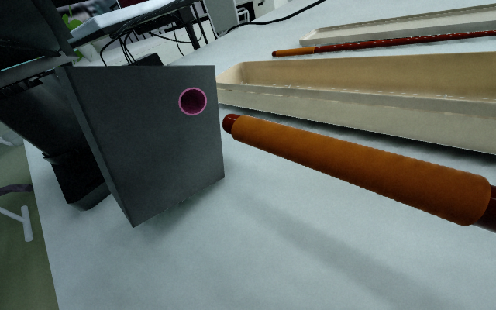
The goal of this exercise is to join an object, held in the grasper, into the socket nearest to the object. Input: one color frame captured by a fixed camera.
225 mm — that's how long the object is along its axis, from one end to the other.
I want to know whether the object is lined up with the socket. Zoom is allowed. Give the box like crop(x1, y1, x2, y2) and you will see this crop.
crop(120, 0, 320, 200)
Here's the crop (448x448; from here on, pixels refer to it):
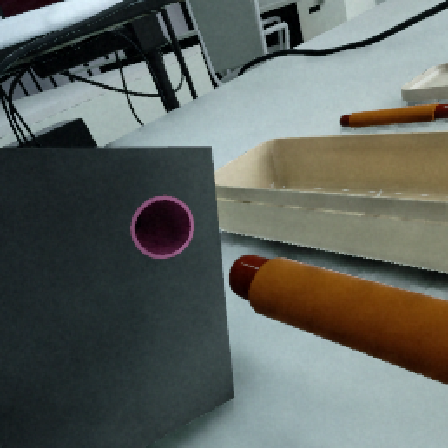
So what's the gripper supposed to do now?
Swing the object's back end 2° up in the image and 2° towards the camera, pivoting on its leading end. Move the object 5 mm up in the image. Then guide it straight in.
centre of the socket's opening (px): (164, 227)
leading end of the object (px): (239, 273)
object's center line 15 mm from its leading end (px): (312, 297)
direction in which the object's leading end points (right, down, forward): [-0.75, -0.33, 0.57]
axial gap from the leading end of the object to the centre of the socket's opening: 23 mm
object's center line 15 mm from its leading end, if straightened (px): (311, 293)
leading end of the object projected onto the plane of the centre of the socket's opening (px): (160, 253)
